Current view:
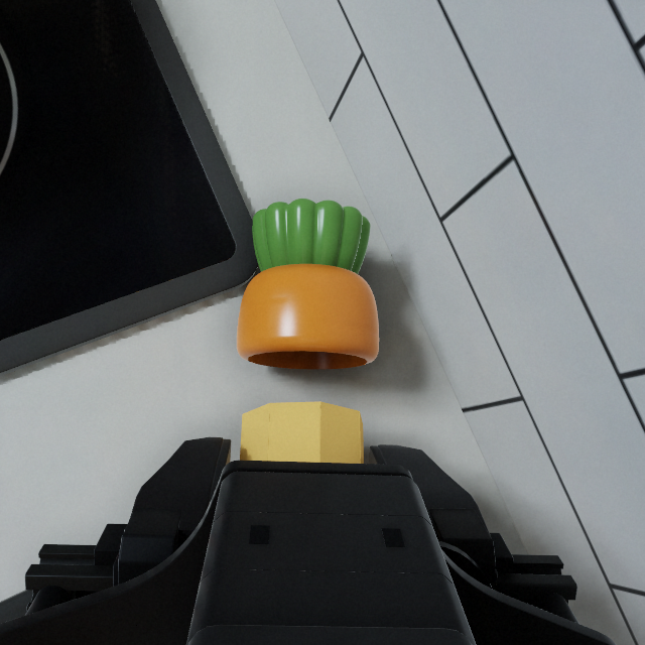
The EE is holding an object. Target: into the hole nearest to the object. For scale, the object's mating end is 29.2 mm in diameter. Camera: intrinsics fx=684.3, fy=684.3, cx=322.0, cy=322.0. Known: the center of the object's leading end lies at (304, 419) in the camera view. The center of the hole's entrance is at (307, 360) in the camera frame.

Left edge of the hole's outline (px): (247, 359)
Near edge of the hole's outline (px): (307, 350)
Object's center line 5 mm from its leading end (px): (303, 438)
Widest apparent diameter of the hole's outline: 120 px
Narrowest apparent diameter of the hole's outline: 18 px
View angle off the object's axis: 74°
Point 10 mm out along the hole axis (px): (306, 399)
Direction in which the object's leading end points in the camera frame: [0.01, -0.92, 0.40]
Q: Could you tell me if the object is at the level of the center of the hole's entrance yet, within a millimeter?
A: No
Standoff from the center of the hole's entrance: 15 mm
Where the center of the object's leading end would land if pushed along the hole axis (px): (305, 360)
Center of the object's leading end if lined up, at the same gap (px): (305, 419)
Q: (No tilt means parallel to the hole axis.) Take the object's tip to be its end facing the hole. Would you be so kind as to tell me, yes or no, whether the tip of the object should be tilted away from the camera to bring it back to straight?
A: No
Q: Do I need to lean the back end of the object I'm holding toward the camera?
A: No.
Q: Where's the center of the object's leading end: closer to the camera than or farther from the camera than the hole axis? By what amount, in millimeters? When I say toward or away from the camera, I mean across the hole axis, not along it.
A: 0 mm
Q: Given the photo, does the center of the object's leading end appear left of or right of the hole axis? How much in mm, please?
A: 0 mm
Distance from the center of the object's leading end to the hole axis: 0 mm
